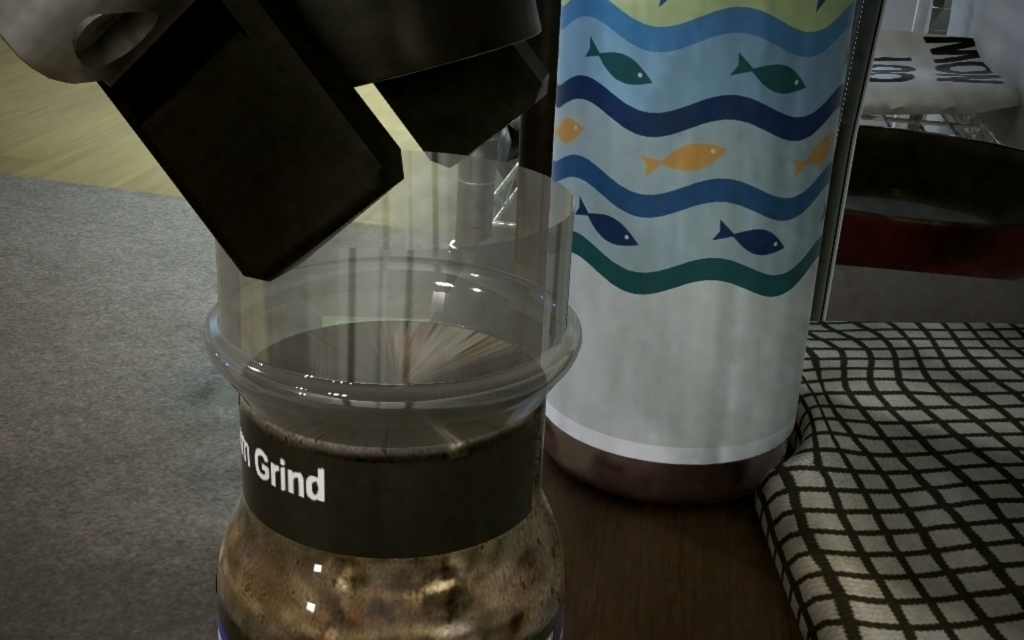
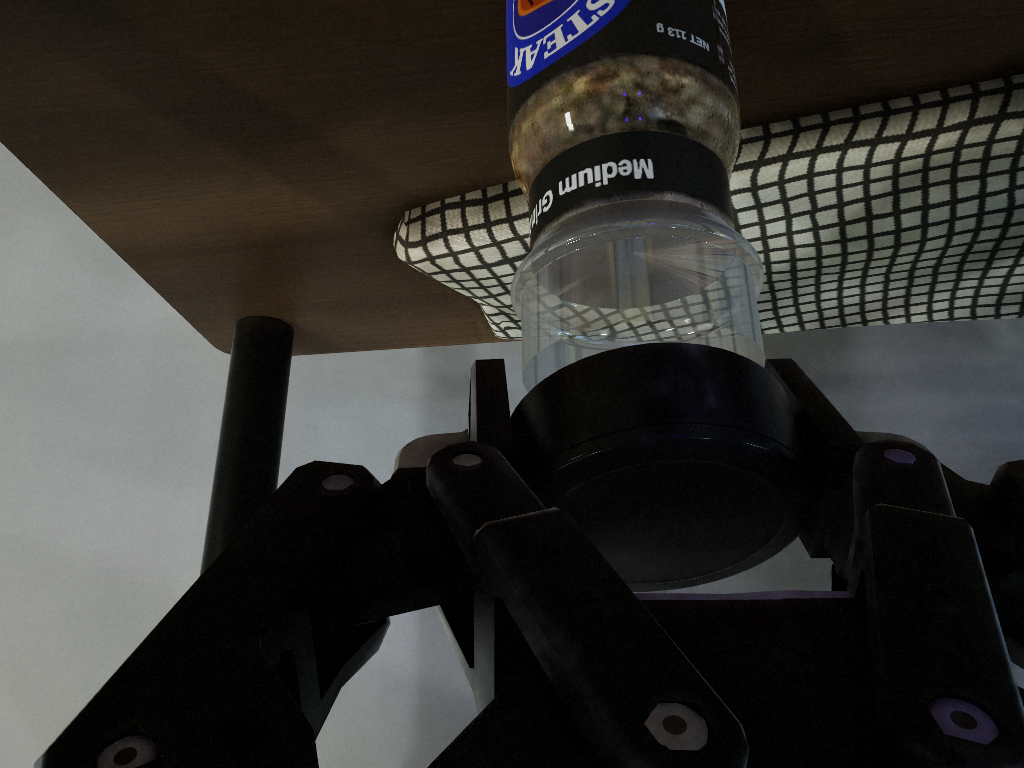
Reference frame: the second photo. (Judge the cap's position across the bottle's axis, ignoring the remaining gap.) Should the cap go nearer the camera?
No
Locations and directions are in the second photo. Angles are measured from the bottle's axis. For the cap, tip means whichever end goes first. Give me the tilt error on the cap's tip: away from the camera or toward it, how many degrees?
Away from the camera, 16°
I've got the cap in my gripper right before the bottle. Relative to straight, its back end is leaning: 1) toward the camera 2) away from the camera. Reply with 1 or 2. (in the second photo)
1
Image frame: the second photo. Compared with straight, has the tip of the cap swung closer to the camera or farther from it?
farther
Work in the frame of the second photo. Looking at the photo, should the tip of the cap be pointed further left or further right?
It should be pointed further right.
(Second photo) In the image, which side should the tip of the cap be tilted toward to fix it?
Right
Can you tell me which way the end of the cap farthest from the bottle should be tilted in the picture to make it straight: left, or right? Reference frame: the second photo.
Left
